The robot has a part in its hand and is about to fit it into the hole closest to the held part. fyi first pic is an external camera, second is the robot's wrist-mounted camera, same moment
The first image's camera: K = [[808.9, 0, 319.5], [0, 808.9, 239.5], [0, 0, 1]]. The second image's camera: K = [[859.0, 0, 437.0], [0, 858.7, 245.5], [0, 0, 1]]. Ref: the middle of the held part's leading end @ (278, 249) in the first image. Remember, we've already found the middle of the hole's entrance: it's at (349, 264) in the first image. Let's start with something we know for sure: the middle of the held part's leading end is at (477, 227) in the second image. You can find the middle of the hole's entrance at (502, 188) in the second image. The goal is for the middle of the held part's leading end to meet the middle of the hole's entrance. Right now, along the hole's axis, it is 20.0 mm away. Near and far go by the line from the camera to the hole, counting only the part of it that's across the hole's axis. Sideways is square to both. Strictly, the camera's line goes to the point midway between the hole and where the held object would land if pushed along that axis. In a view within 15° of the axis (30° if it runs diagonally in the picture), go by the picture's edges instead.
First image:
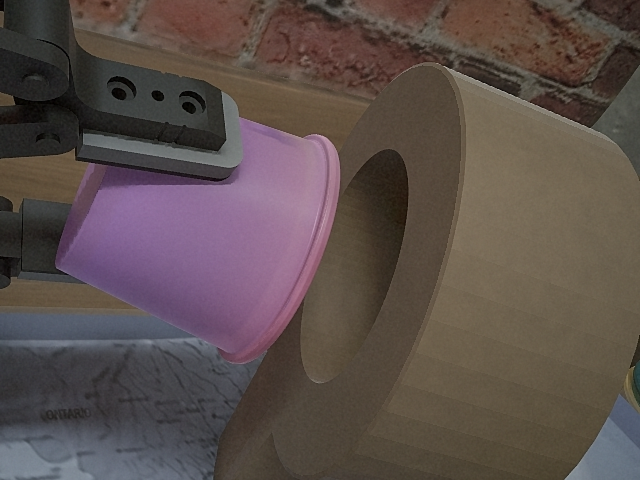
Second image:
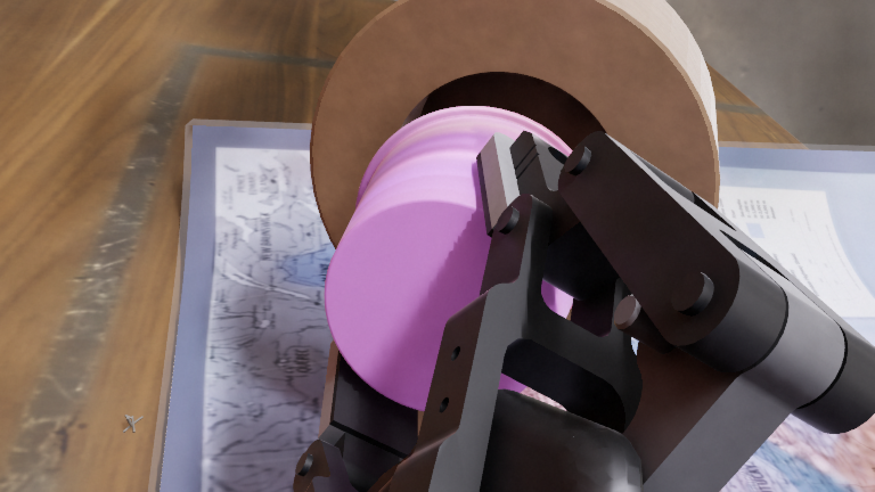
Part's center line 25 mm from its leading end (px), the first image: (196, 216)
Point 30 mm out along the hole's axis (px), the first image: (250, 231)
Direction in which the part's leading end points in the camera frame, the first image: [0.86, 0.36, 0.36]
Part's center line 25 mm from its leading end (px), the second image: (461, 262)
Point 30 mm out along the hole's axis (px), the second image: (479, 232)
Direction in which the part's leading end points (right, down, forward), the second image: [0.20, -0.36, 0.91]
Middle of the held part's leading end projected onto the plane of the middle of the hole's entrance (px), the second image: (492, 198)
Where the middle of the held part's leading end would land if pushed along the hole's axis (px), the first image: (342, 270)
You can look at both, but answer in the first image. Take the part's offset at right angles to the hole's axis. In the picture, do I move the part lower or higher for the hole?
Move it higher in the picture.
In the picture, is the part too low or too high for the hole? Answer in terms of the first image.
It's too low in the picture.
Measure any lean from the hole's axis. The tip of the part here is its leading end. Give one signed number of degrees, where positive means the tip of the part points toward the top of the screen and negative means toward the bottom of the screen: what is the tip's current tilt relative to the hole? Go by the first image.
-4
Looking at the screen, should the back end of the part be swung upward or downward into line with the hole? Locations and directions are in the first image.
downward
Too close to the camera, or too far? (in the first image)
Too far.
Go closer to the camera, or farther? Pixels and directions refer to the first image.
Closer.
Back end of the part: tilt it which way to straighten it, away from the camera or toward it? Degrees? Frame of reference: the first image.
Away from the camera, 5°
